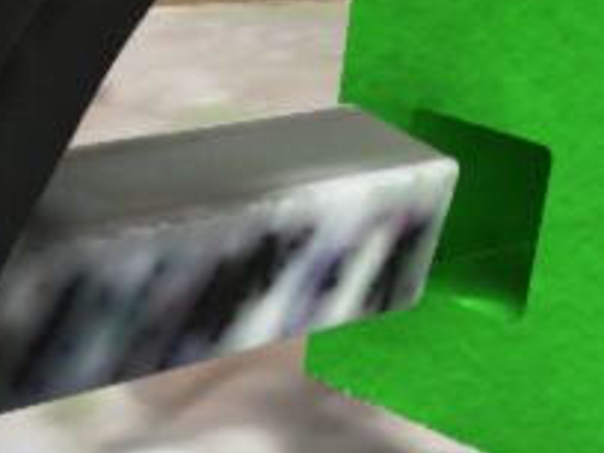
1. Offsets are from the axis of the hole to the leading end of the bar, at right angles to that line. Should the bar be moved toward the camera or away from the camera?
toward the camera

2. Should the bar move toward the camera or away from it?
toward

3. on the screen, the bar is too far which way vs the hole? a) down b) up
b

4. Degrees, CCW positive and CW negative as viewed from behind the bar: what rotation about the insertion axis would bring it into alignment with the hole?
9°

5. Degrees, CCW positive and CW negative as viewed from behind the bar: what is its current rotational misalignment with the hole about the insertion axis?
-9°

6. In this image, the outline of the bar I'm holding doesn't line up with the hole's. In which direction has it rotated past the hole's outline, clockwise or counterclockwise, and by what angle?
Clockwise, 9°.
